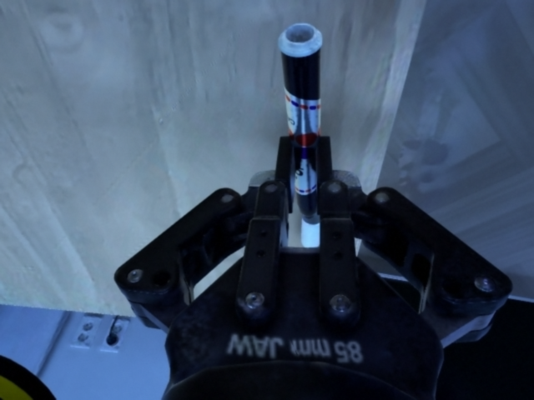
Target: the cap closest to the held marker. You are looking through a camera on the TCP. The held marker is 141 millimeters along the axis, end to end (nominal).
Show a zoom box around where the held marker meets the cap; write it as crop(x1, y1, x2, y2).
crop(270, 150, 370, 250)
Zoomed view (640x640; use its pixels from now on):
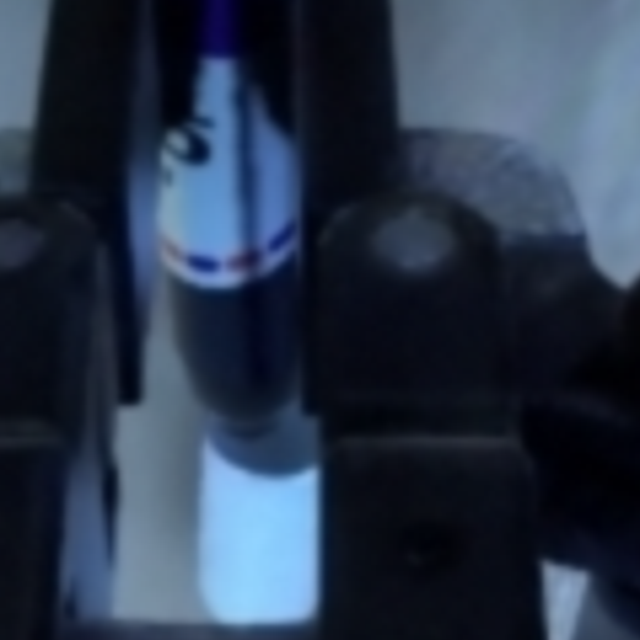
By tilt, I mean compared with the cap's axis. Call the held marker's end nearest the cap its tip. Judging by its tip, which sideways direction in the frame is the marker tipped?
Right
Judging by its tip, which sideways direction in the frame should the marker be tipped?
Left
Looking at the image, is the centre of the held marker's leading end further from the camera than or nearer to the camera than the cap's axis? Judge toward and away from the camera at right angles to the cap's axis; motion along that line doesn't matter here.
Nearer
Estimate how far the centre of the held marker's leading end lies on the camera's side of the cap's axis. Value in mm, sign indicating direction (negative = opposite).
2.8
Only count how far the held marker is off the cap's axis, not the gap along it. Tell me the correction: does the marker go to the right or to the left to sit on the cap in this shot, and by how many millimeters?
To the right, 2.4 millimeters
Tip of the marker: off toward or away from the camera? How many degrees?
Away, 14°
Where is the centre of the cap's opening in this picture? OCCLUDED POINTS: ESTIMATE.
(272, 427)
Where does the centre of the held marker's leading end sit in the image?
(248, 434)
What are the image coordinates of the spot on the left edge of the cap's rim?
(206, 422)
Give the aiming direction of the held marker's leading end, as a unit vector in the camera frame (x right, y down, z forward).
[0.12, 0.52, 0.85]
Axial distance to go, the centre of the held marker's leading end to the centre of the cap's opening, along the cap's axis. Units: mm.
1.7 mm
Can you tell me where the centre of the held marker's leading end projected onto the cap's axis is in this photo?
(273, 417)
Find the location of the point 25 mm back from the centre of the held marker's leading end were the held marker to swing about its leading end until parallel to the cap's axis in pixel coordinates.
(261, 264)
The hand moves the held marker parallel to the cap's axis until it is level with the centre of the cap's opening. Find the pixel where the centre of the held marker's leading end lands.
(248, 445)
